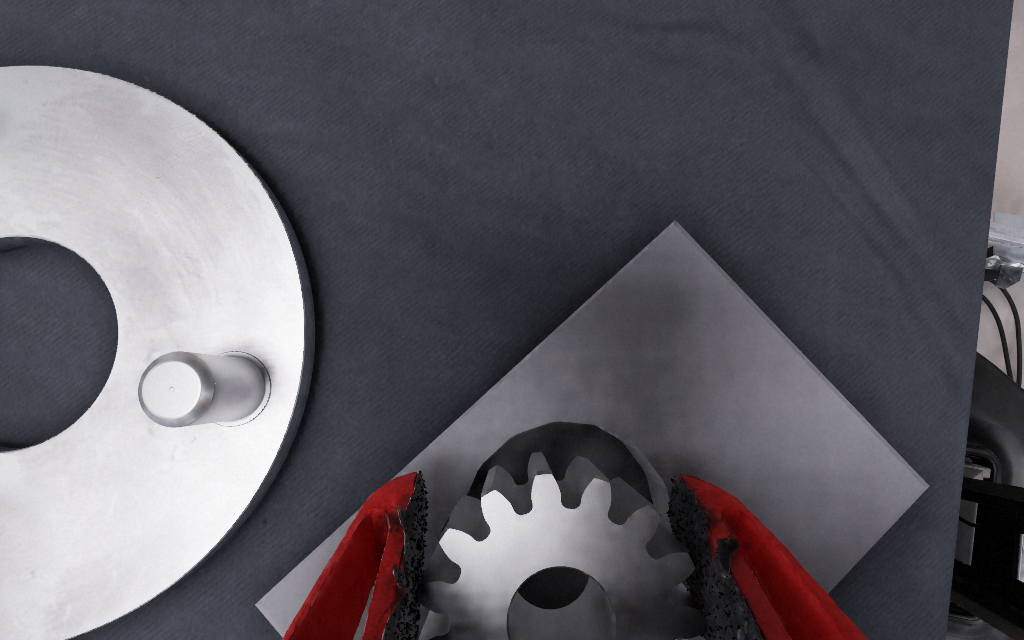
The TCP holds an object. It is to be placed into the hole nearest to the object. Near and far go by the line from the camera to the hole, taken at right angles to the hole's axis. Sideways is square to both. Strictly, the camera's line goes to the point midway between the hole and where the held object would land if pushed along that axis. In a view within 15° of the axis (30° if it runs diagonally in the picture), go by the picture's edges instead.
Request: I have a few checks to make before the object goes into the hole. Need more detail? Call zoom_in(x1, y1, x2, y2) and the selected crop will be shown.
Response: zoom_in(310, 170, 780, 640)
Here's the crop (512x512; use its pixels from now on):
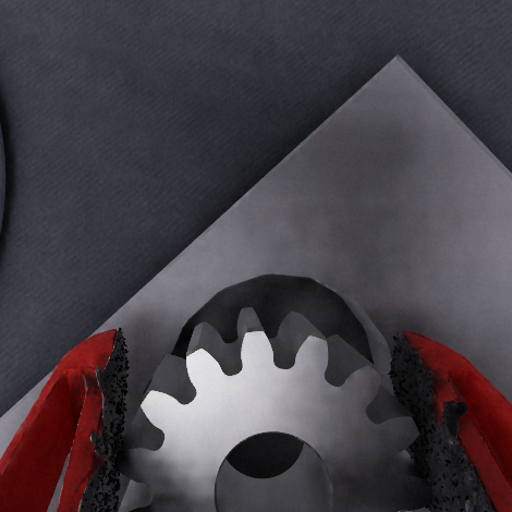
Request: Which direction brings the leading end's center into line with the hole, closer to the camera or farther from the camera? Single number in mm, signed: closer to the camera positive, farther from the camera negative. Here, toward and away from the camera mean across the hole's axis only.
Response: 1.5
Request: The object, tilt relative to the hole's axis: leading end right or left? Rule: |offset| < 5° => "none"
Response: none
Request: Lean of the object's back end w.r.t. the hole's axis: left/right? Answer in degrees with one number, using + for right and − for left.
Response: -2
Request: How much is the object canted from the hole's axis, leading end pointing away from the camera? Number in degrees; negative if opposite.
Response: 1
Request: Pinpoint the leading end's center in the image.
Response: (261, 432)
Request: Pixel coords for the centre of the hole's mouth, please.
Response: (281, 393)
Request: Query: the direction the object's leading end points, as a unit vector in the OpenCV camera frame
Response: [0.01, 0.13, 0.99]
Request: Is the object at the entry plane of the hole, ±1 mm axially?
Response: no
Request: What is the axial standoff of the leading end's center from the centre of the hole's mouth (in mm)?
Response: 10.1 mm
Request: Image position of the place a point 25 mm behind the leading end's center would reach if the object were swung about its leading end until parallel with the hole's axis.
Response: (281, 493)
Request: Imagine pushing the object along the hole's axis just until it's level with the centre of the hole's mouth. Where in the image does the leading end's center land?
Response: (255, 414)
